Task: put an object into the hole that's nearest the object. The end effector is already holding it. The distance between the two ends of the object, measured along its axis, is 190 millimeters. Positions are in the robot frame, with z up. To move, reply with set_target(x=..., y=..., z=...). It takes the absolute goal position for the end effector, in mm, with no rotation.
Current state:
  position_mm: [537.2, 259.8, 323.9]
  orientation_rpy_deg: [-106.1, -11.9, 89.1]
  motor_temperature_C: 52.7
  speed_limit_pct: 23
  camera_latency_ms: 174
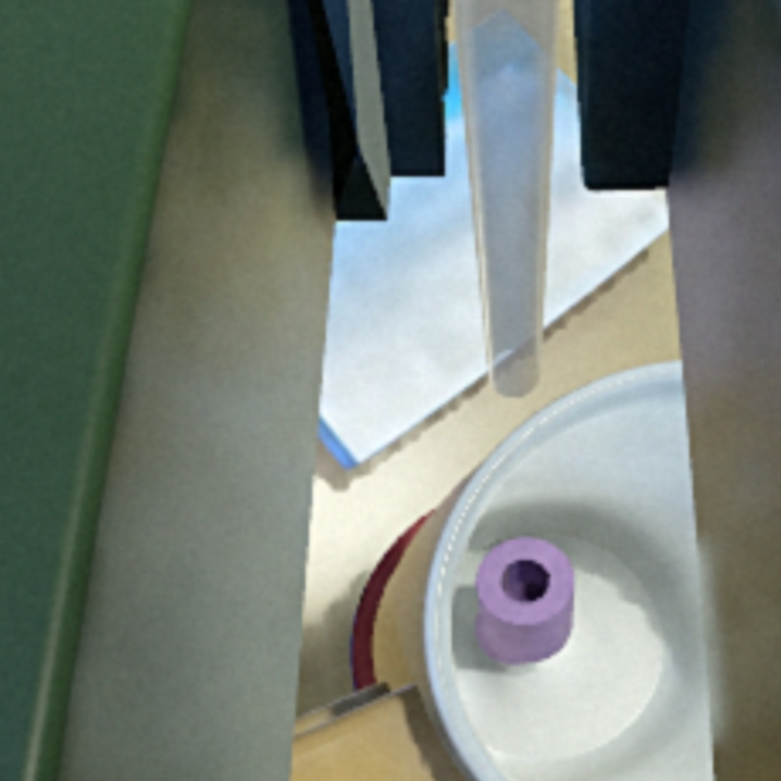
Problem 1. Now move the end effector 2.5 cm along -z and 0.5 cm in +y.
set_target(x=537.2, y=264.8, z=298.9)
